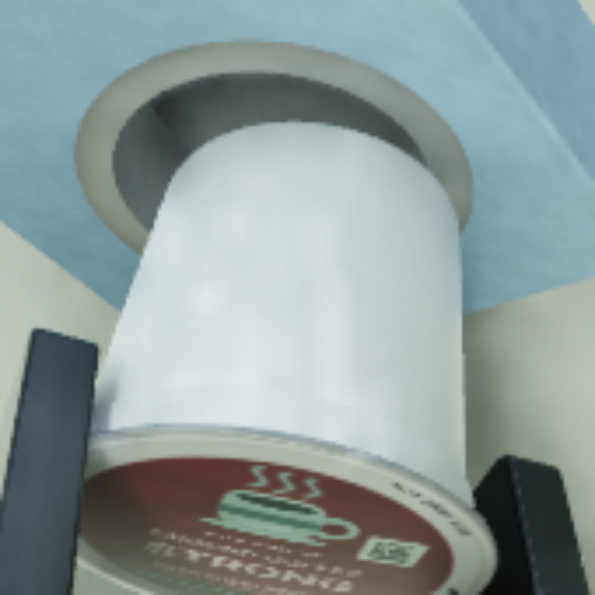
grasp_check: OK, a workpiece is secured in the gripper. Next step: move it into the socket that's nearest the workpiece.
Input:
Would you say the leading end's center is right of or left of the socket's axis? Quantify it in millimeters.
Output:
Right, 5.6 mm
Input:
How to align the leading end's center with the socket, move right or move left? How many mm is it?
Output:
Left, 5.6 mm
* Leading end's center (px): (312, 215)
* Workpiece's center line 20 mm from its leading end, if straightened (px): (292, 350)
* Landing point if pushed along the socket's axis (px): (313, 207)
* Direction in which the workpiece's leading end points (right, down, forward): [0.14, -0.85, 0.50]
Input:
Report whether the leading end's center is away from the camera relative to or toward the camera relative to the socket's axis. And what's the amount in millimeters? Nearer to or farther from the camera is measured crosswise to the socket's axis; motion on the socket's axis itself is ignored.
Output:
Away, 2.7 mm
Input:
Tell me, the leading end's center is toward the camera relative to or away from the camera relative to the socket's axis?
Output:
Away
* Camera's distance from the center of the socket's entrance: 15.1 cm
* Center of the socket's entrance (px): (271, 186)
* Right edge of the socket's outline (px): (431, 213)
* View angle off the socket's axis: 51 degrees
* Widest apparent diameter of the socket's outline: 322 px
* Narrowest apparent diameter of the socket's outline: 206 px
